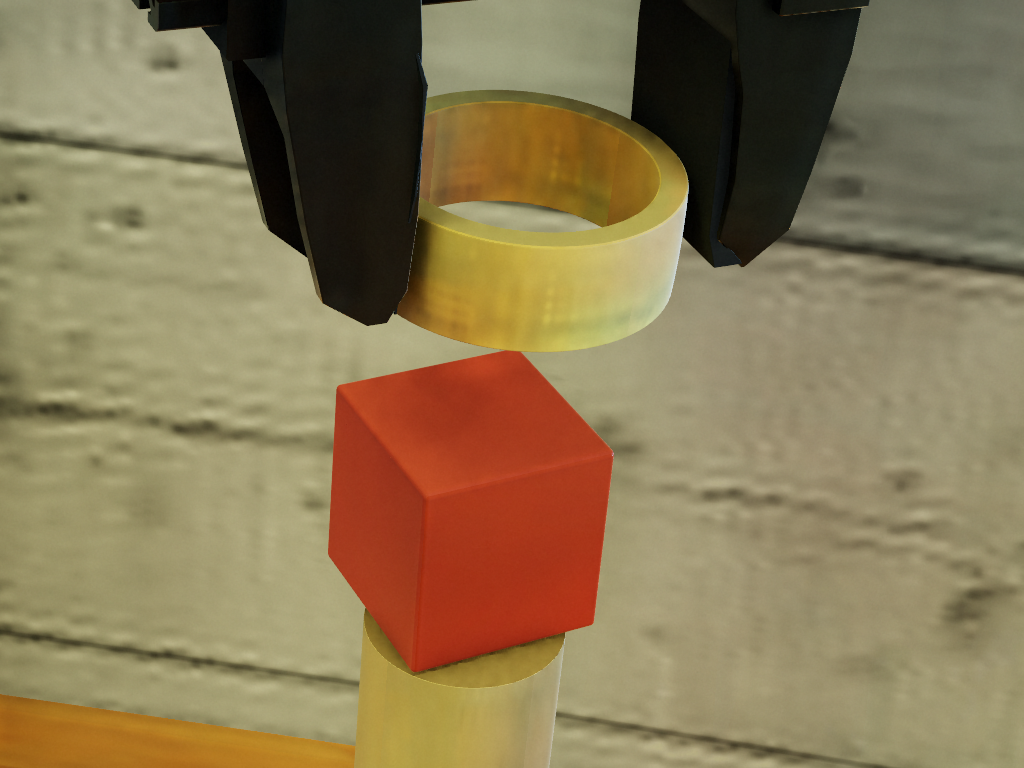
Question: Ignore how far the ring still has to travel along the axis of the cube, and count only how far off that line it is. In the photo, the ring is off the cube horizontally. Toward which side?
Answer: The right side

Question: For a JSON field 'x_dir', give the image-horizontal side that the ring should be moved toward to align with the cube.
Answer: left

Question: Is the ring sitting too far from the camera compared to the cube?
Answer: No

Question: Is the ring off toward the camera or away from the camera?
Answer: toward the camera
